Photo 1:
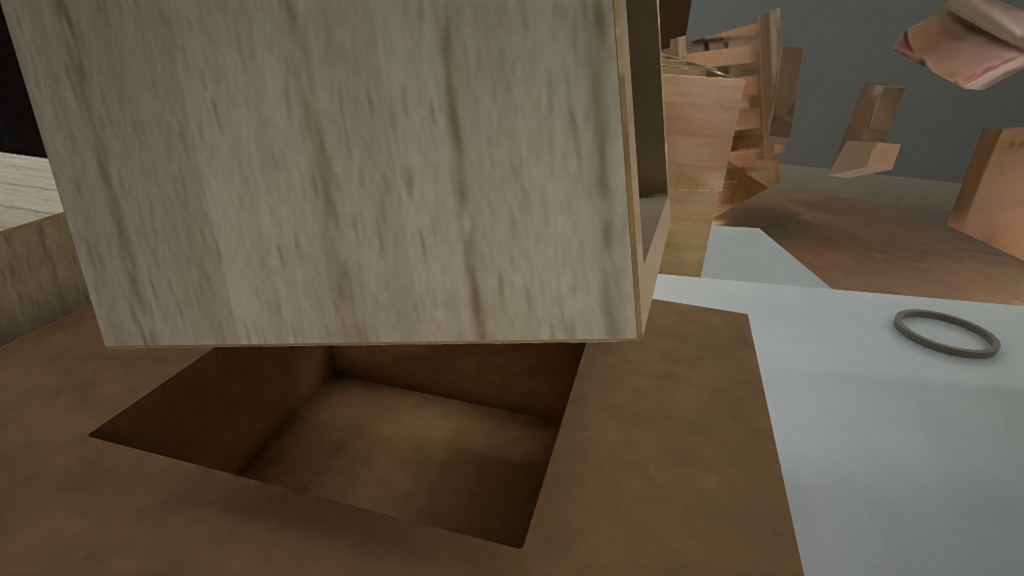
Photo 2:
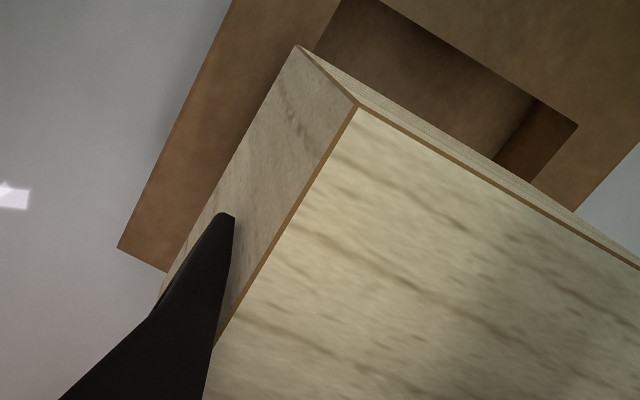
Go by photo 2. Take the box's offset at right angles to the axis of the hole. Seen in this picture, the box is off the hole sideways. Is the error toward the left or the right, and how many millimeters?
Toward the left, 15.4 mm
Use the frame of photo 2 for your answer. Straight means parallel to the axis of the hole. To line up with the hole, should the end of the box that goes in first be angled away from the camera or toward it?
toward
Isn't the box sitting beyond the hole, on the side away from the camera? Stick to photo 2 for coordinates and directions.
Yes
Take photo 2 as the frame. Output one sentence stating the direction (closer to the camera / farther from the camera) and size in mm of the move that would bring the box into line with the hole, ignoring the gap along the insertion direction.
Move it 10.4 mm closer to the camera.
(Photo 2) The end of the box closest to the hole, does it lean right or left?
It leans left.
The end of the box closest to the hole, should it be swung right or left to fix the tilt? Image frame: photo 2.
It should be swung right.
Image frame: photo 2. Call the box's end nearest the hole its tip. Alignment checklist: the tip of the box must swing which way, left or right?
right
